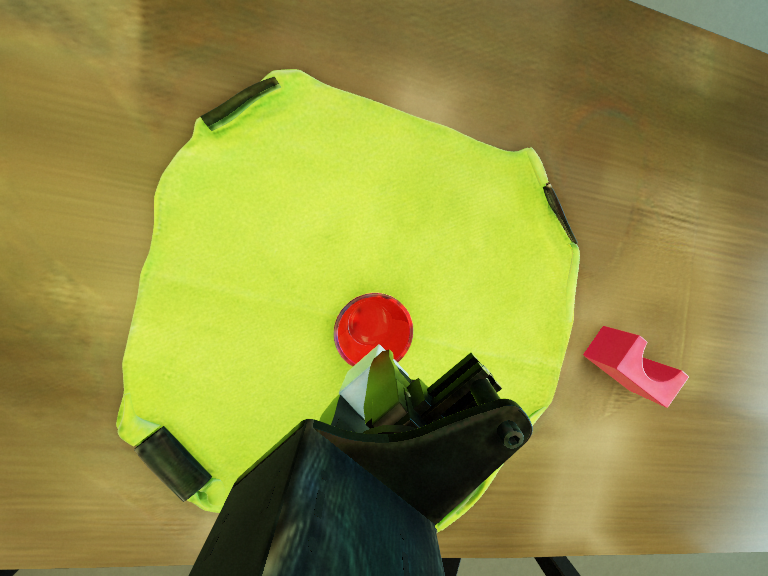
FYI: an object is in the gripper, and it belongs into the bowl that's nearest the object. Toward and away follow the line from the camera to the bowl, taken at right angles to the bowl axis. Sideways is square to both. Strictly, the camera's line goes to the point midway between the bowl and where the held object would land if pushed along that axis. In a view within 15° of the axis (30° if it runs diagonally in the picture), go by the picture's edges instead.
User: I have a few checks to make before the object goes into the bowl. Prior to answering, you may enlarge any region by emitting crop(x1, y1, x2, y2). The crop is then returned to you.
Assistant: crop(230, 180, 480, 430)
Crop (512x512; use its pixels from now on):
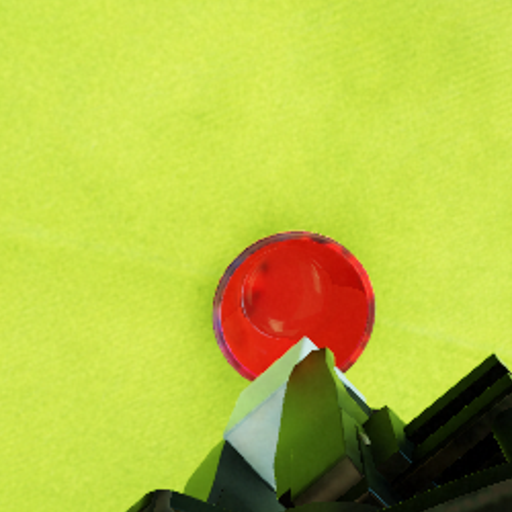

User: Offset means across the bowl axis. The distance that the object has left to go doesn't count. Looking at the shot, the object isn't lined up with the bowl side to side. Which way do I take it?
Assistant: Right

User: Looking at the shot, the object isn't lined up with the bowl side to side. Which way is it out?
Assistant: Left

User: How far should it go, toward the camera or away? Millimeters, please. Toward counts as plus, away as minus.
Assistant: +16 mm

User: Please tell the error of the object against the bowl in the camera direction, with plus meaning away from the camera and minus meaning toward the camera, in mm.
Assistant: +16 mm

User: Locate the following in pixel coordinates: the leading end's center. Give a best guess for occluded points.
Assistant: (302, 395)

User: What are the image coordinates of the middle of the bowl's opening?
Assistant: (295, 313)

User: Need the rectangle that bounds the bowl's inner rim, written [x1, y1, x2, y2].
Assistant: [220, 240, 367, 384]

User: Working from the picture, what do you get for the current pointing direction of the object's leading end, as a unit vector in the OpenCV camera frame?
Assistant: [0.06, -0.15, 0.99]

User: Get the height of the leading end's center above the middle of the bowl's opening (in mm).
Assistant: 16 mm

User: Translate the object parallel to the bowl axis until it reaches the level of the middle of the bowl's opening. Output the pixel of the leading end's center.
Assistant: (294, 373)

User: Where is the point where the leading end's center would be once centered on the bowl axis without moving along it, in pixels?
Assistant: (303, 329)
